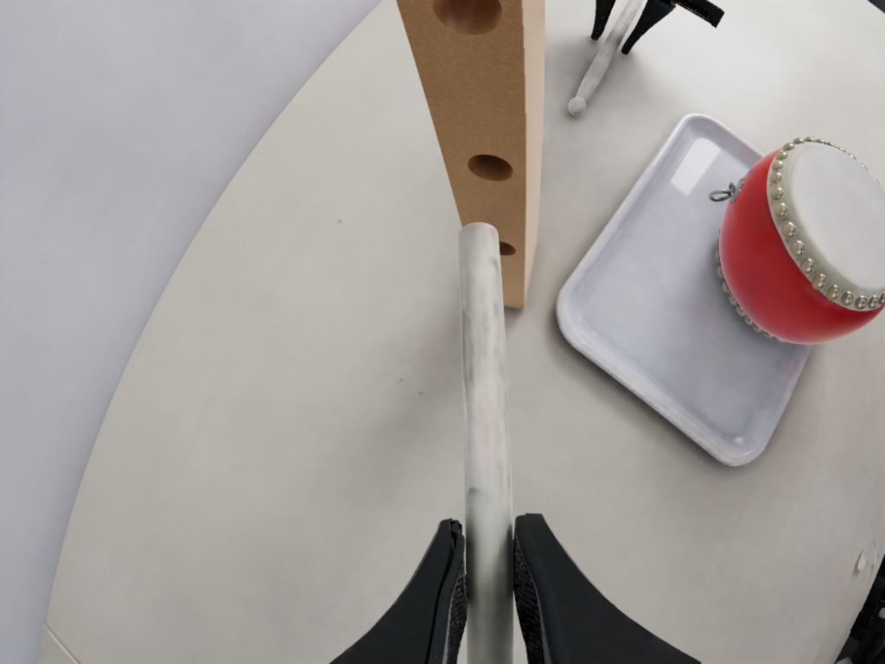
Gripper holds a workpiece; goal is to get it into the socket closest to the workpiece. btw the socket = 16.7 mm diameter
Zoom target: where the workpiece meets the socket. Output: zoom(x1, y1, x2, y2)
zoom(350, 70, 650, 370)
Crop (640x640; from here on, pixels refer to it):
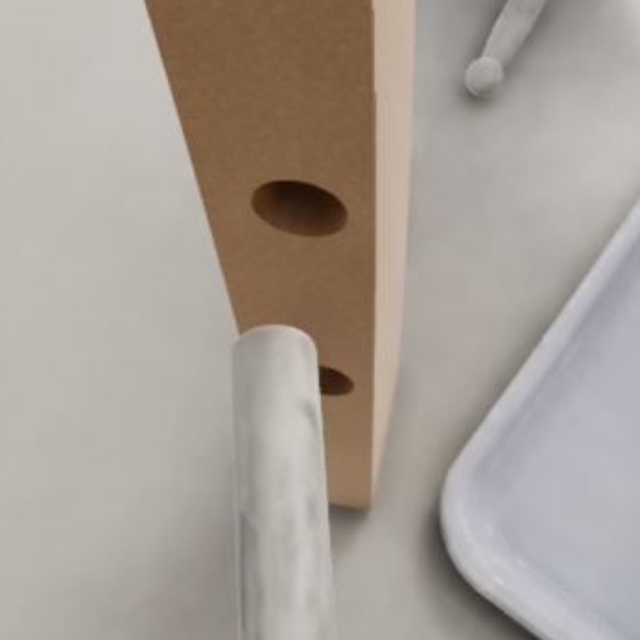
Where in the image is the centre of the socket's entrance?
(299, 209)
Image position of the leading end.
(272, 340)
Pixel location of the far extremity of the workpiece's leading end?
(268, 360)
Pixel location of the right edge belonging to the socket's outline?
(347, 221)
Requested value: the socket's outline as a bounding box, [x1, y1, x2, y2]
[251, 180, 348, 236]
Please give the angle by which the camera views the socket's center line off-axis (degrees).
57 deg
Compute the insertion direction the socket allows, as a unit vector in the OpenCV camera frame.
[0.24, -0.95, 0.20]
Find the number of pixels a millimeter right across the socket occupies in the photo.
6.0
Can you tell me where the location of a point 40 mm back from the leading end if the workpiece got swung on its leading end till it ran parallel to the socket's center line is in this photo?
(217, 567)
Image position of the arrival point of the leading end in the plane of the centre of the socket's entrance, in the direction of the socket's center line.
(297, 237)
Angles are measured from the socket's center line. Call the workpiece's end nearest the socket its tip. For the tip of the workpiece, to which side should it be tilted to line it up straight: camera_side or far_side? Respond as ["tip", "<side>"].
["tip", "camera_side"]
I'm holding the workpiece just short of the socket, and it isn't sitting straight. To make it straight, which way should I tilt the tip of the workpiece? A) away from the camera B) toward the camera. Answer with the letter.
B
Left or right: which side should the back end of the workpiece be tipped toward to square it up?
Left
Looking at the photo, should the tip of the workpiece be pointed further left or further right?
It should be pointed further right.
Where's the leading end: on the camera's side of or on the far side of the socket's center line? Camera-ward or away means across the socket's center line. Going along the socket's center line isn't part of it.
far side
